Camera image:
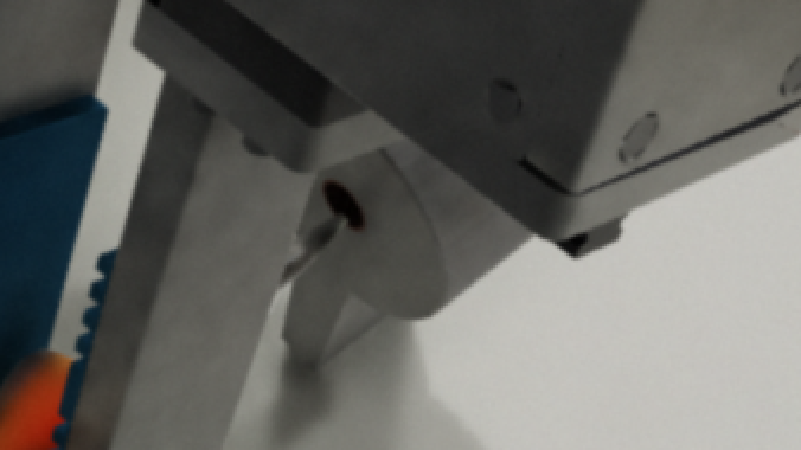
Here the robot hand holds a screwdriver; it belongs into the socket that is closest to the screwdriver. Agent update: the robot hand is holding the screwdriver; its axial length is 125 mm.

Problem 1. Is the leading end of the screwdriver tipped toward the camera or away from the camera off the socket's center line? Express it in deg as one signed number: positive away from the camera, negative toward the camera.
0
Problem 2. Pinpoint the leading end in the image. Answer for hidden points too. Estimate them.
x=343, y=217
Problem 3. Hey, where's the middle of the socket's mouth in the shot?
x=344, y=205
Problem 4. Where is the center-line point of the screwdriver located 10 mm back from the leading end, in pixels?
x=290, y=260
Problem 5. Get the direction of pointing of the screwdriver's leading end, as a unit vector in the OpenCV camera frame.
[0.67, -0.59, 0.45]
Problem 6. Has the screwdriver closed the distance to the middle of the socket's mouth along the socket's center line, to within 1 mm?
yes
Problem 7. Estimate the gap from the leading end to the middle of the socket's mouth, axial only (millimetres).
1 mm
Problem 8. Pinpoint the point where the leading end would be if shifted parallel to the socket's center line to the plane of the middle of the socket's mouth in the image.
x=346, y=215
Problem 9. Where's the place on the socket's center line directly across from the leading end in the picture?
x=340, y=207
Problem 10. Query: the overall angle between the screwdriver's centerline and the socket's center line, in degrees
2°
